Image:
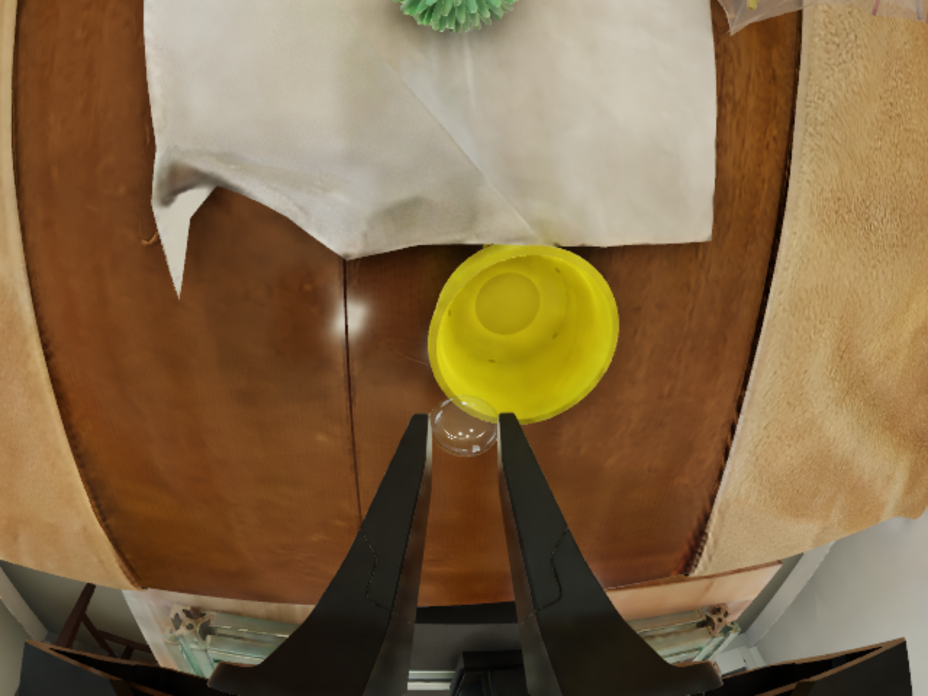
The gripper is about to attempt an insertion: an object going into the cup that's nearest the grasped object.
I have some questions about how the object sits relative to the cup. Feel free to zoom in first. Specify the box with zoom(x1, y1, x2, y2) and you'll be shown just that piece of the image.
zoom(230, 150, 690, 610)
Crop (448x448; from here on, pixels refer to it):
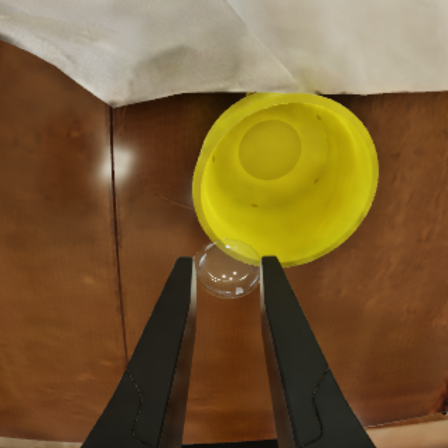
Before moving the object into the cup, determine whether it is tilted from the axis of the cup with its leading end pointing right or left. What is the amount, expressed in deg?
right, 3 degrees
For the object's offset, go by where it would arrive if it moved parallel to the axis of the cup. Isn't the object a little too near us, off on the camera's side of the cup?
No
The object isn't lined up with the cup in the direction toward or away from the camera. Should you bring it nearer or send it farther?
Nearer
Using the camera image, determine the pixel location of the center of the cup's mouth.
[290, 188]
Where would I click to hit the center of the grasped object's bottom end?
[227, 263]
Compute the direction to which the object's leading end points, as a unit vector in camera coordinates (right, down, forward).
[-0.05, -0.43, 0.90]
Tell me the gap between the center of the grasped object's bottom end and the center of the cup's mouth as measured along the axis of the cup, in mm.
20.5 mm
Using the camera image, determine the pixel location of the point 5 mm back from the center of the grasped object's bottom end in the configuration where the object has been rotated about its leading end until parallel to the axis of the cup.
[229, 273]
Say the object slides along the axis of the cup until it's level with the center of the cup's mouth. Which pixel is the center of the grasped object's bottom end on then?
[220, 226]
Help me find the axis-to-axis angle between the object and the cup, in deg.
3 degrees
